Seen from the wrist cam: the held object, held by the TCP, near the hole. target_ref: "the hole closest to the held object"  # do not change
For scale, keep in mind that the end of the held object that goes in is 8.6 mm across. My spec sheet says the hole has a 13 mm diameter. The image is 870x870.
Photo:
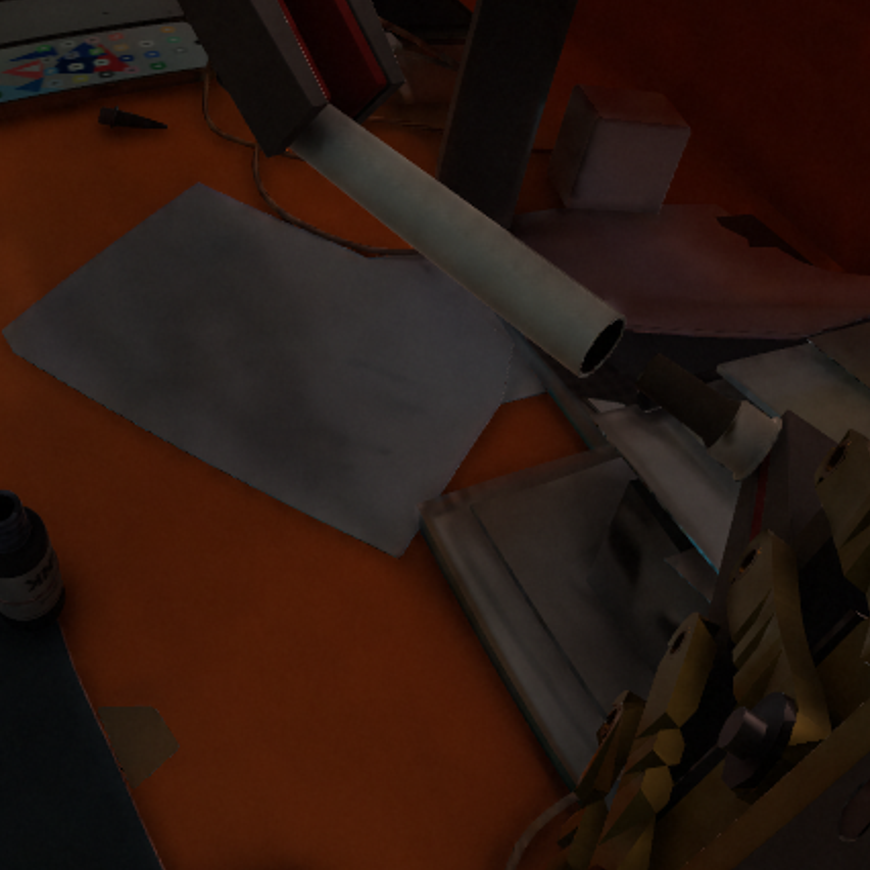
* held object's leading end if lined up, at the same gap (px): (643, 376)
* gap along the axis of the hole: 10.2 mm
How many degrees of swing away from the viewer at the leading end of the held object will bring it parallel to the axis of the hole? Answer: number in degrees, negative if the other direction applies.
+19
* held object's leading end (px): (645, 368)
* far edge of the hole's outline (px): (610, 352)
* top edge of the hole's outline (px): (622, 320)
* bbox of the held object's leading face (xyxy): [633, 350, 658, 385]
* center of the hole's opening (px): (602, 346)
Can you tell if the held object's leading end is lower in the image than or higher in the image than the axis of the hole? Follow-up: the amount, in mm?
1.6 mm higher
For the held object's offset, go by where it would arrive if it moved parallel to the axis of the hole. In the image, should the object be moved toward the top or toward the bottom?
Bottom
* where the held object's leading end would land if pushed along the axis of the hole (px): (604, 338)
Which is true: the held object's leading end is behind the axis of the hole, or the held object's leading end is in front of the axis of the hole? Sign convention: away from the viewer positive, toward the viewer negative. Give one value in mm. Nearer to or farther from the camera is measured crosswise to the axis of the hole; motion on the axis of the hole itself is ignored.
-2.4
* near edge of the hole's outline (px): (594, 341)
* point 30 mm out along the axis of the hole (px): (724, 436)
